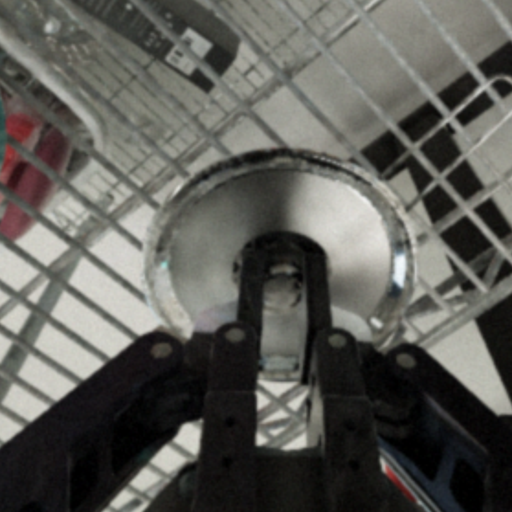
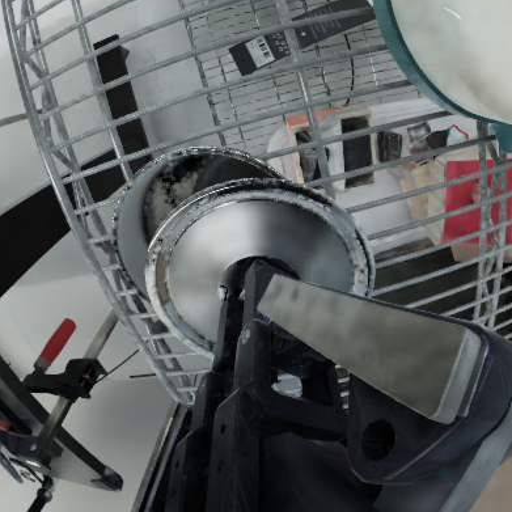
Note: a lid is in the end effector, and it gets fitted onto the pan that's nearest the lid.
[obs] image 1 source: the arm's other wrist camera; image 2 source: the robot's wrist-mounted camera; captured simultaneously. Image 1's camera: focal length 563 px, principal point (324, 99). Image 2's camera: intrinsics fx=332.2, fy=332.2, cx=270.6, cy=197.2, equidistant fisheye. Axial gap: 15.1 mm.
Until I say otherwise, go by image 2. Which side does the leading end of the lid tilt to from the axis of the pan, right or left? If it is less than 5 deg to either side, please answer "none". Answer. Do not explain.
none
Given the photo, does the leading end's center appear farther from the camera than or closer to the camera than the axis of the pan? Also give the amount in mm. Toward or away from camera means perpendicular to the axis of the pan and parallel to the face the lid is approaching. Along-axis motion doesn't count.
Farther, 3.4 mm
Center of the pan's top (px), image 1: (291, 292)
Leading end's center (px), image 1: (281, 266)
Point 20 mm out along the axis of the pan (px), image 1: (291, 329)
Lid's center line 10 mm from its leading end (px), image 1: (281, 284)
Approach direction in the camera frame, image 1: [-0.06, -0.36, 0.93]
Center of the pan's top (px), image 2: (209, 253)
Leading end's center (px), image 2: (260, 286)
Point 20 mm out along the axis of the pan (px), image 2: (202, 277)
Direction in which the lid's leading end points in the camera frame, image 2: [-0.03, -0.35, 0.94]
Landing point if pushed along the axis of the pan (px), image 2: (260, 267)
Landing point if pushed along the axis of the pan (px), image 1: (282, 242)
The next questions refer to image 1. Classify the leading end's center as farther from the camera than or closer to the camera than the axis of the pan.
Closer
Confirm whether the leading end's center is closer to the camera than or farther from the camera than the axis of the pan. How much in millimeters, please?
Closer, 24.2 mm
